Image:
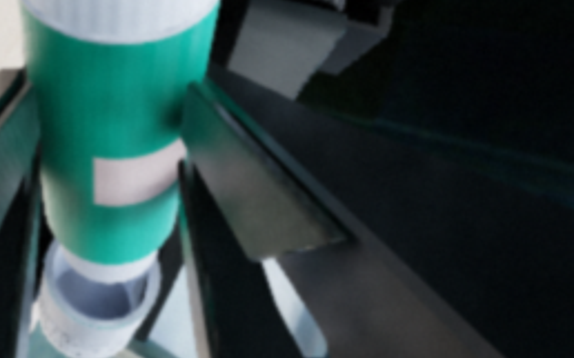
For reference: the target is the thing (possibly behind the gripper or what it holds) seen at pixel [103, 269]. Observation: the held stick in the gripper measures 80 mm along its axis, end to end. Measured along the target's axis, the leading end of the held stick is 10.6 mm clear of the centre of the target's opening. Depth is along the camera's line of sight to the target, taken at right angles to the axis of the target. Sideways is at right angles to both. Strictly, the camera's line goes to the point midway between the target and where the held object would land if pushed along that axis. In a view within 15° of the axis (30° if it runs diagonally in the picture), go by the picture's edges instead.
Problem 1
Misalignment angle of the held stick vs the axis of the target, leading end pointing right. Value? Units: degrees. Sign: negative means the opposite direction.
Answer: +8.2

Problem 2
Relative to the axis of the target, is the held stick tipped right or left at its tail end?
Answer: left

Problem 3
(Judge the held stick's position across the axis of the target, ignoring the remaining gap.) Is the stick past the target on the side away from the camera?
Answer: Yes

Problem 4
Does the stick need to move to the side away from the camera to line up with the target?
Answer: No

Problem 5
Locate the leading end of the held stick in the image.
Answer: (109, 235)

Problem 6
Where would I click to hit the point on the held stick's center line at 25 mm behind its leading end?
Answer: (111, 166)

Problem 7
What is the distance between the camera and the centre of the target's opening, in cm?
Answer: 13.3 cm

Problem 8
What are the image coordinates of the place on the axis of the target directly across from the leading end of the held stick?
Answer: (110, 250)

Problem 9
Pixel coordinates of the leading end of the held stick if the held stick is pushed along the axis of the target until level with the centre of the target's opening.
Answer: (102, 254)

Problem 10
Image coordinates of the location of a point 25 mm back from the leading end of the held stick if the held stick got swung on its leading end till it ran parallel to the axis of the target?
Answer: (130, 176)
